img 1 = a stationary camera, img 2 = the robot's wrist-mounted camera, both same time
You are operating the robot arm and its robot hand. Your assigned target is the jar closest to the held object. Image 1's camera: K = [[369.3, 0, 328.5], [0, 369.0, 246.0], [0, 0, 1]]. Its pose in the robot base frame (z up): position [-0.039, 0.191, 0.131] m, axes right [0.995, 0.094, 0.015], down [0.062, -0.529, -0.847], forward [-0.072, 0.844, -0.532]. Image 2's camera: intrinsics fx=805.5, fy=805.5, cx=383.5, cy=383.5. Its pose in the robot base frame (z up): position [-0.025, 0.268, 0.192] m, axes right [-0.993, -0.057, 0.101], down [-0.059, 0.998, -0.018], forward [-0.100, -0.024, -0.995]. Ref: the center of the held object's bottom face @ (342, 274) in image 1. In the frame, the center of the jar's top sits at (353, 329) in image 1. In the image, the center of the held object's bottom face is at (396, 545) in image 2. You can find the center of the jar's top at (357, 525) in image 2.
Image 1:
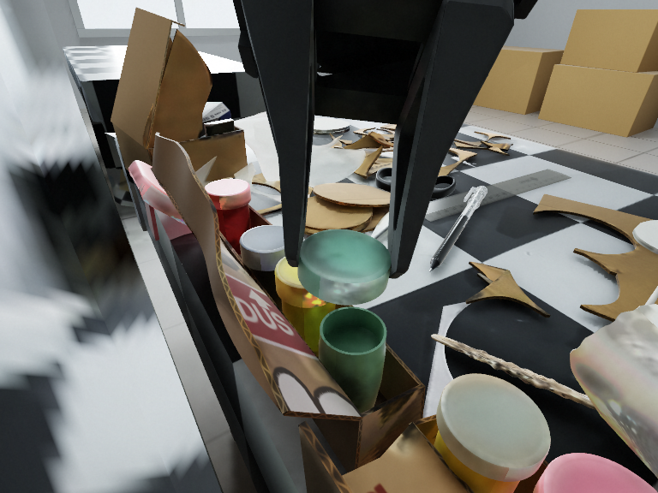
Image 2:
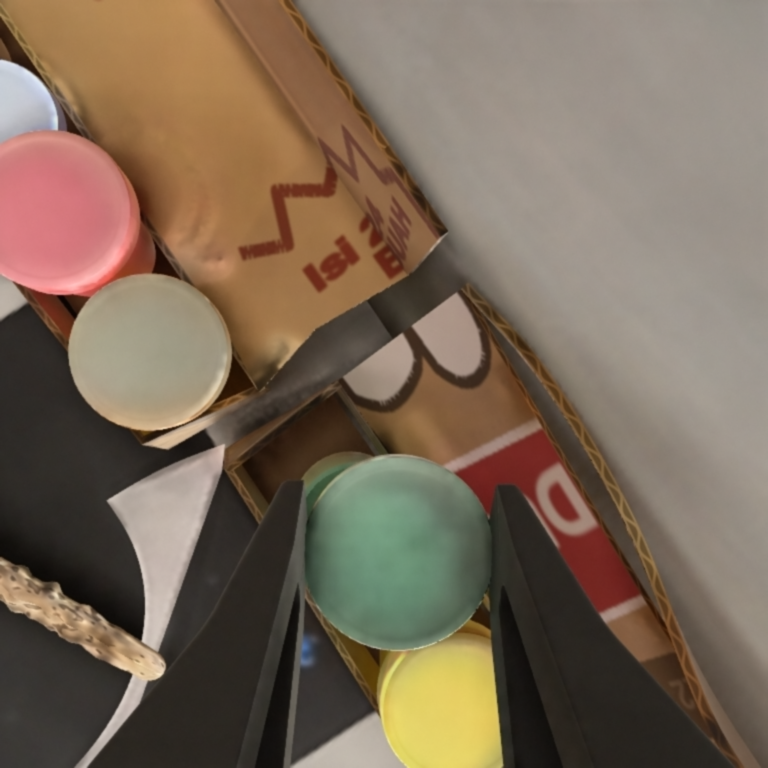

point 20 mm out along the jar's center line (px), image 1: (355, 287)
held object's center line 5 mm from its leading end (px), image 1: (344, 262)
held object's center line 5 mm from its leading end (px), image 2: (397, 549)
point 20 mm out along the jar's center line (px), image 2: (364, 543)
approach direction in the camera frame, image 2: [-0.10, 0.02, 0.99]
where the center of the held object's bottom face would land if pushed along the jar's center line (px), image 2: (381, 521)
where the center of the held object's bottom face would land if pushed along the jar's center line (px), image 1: (340, 329)

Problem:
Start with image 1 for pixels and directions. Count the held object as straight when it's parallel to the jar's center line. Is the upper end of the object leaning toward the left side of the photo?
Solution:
No

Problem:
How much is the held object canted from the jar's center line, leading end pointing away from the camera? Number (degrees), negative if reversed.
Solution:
1.7

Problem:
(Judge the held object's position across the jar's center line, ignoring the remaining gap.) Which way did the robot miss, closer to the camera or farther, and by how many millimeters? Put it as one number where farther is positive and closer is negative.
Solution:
-1 mm
